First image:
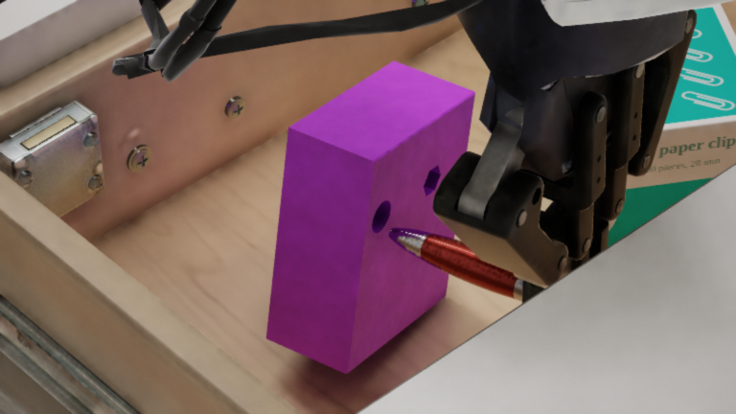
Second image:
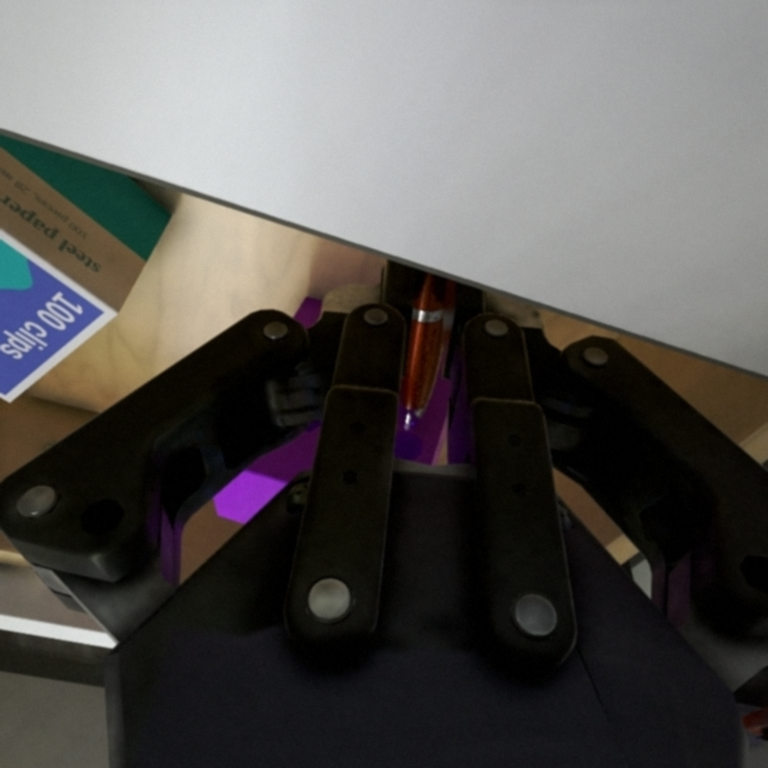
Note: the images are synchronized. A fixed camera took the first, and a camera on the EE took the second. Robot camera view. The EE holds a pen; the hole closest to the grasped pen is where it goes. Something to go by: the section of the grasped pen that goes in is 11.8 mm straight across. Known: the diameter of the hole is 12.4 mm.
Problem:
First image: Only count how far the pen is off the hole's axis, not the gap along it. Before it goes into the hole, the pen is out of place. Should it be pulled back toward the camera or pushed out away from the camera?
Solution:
Pulled back

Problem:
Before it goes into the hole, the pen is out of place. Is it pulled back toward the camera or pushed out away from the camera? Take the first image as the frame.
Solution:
Pushed out

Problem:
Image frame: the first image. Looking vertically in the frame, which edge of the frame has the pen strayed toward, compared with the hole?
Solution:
The bottom edge

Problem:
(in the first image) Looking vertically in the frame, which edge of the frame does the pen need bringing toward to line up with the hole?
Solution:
The top edge
